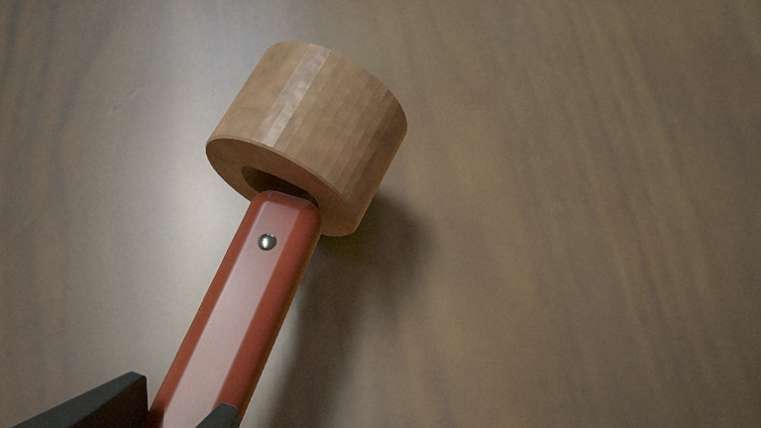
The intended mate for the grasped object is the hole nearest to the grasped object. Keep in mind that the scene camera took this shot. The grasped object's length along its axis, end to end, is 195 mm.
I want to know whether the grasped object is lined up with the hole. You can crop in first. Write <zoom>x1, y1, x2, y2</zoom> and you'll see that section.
<zoom>30, 8, 450, 428</zoom>
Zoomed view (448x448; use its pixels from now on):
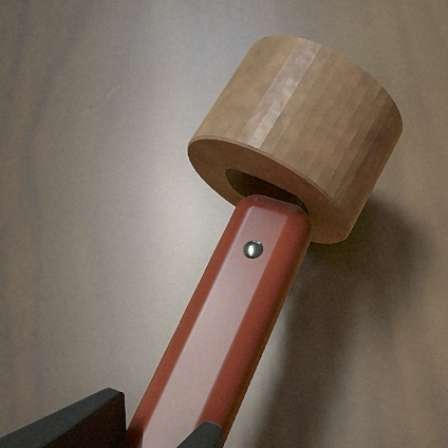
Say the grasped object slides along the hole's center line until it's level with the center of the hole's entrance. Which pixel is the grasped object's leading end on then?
(284, 201)
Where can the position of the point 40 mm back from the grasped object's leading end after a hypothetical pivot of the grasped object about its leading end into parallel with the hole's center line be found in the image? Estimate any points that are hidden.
(186, 372)
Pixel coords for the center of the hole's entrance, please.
(267, 194)
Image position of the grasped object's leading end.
(281, 206)
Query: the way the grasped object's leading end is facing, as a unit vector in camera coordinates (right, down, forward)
[0.32, -0.83, 0.46]
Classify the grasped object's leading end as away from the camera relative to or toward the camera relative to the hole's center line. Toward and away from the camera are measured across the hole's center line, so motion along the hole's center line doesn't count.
Toward
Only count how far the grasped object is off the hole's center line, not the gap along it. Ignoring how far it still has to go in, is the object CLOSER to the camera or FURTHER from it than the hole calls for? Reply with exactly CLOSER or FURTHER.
CLOSER
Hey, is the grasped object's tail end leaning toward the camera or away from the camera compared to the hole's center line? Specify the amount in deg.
Toward, 6°
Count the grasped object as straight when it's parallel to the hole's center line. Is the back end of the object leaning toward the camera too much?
Yes
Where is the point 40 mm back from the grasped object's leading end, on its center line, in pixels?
(204, 377)
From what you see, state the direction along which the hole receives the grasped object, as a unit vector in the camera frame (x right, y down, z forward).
[0.43, -0.83, 0.37]
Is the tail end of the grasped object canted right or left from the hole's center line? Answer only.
Right
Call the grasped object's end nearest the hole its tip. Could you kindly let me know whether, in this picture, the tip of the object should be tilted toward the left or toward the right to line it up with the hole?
The tip should be tilted toward the right.
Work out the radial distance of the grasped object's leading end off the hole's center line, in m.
0.004 m
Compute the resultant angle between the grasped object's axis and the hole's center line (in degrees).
8°
